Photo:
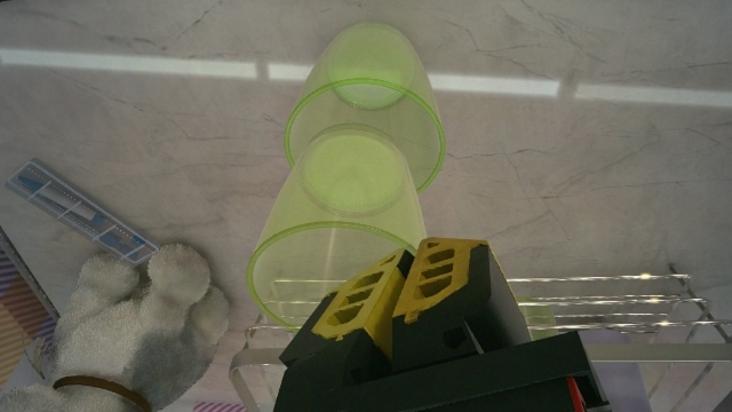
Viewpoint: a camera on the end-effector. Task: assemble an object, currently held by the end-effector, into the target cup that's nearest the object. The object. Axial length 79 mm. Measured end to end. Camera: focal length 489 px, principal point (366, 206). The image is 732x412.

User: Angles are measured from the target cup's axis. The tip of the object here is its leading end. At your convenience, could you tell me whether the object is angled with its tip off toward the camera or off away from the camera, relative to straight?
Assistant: Away
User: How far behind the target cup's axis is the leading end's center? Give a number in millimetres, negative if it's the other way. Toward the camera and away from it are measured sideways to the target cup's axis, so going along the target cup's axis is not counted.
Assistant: +3.2
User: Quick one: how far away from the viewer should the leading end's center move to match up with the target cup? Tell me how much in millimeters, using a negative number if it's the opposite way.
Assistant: -3.2
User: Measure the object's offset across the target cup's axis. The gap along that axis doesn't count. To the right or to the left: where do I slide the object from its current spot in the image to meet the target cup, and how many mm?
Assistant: To the right, 4.5 mm
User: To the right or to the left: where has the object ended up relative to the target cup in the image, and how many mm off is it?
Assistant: To the left, 4.5 mm
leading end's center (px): (354, 166)
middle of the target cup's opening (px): (364, 151)
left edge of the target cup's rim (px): (288, 144)
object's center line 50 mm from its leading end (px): (346, 237)
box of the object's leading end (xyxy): [301, 121, 406, 205]
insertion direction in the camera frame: [0.05, -0.69, 0.72]
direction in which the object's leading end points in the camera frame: [0.05, -0.67, 0.74]
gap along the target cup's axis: 8.7 mm
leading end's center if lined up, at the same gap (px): (363, 162)
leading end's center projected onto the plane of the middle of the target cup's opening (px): (355, 155)
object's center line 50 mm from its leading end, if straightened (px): (346, 239)
